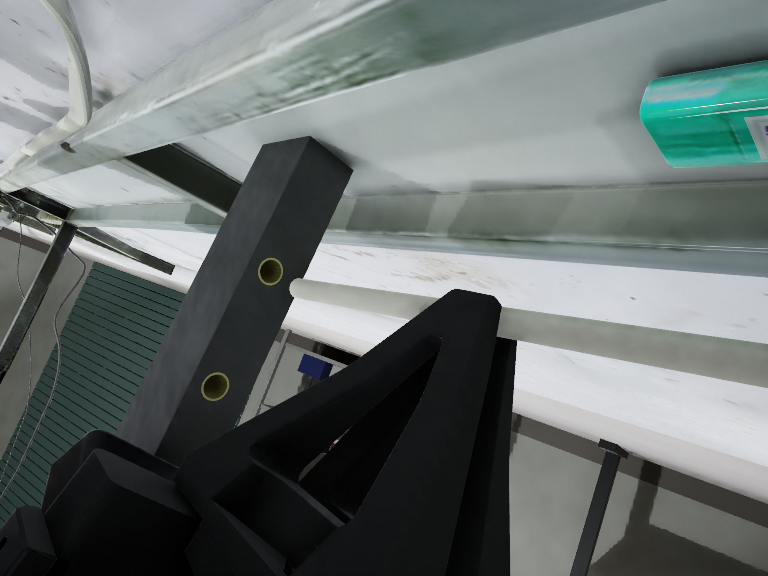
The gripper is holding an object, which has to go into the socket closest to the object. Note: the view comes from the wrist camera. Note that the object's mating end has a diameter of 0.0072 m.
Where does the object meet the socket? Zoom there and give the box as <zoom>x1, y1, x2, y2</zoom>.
<zoom>180, 220, 360, 400</zoom>
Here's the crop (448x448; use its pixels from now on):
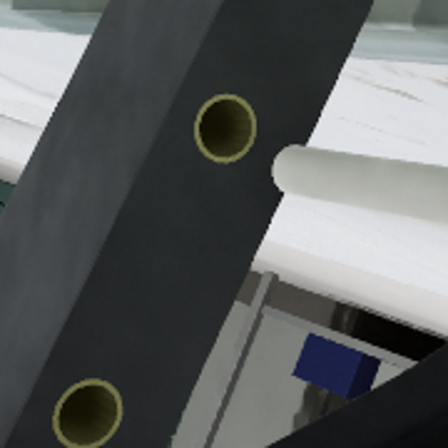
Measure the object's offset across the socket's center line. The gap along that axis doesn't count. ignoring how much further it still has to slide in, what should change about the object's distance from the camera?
make it farther
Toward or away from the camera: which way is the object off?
Toward the camera
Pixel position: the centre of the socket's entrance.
(225,128)
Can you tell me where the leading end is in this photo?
(291,169)
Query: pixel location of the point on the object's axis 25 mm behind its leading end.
(395,186)
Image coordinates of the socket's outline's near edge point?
(199,122)
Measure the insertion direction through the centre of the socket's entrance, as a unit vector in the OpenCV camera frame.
[-0.64, -0.11, 0.76]
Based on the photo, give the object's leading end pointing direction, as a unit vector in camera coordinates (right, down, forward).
[-0.66, -0.09, 0.75]
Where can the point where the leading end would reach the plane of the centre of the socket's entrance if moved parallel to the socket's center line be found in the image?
(190,147)
